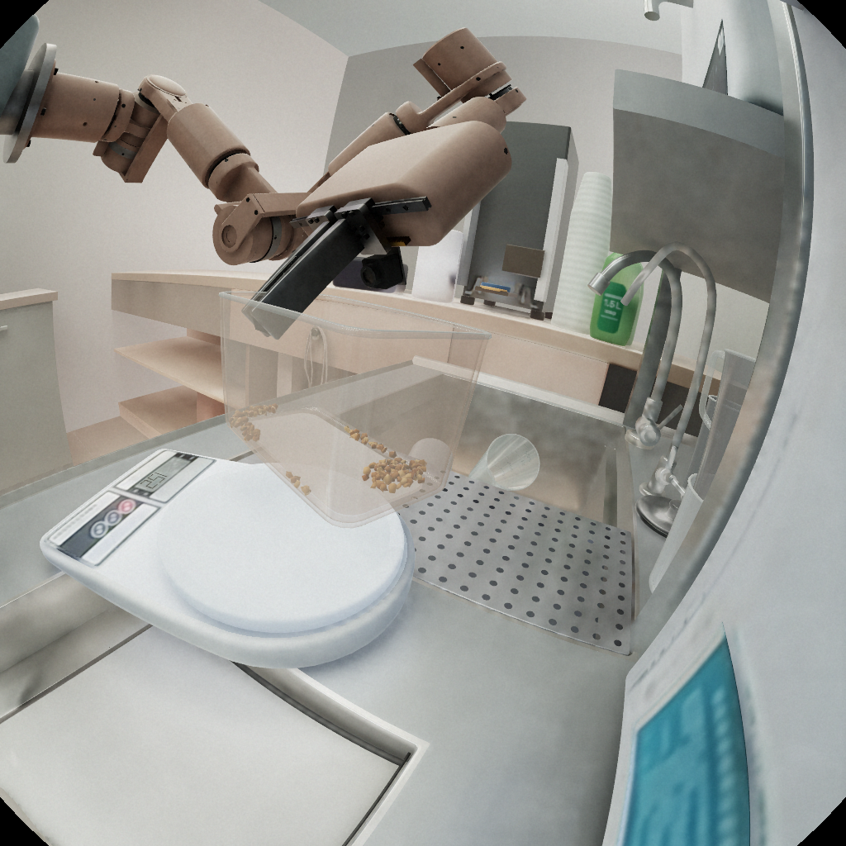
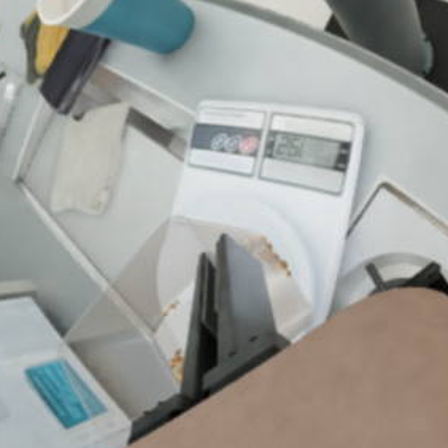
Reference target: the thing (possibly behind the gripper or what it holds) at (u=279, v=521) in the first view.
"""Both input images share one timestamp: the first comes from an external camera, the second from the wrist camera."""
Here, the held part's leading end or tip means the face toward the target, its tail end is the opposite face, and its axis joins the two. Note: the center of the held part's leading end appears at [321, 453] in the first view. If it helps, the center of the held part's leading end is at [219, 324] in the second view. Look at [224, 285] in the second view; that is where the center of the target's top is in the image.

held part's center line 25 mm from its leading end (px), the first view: [324, 410]
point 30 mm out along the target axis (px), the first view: [277, 475]
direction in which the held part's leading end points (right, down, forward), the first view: [-0.16, 0.92, 0.35]
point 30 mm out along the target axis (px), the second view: [202, 290]
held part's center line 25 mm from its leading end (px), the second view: [198, 332]
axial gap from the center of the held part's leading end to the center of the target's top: 36.0 mm
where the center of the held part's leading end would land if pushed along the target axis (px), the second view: [244, 315]
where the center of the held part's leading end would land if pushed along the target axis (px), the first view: [319, 506]

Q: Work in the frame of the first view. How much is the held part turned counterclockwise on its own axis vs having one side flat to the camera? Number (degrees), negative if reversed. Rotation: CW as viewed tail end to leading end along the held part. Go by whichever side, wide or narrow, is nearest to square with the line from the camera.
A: +35

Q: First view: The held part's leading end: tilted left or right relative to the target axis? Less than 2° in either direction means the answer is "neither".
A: neither

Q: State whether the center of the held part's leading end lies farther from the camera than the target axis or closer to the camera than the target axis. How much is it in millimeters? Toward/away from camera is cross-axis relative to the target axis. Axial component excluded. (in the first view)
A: 15.2 mm farther

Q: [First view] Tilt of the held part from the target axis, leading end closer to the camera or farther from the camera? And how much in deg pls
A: 0°
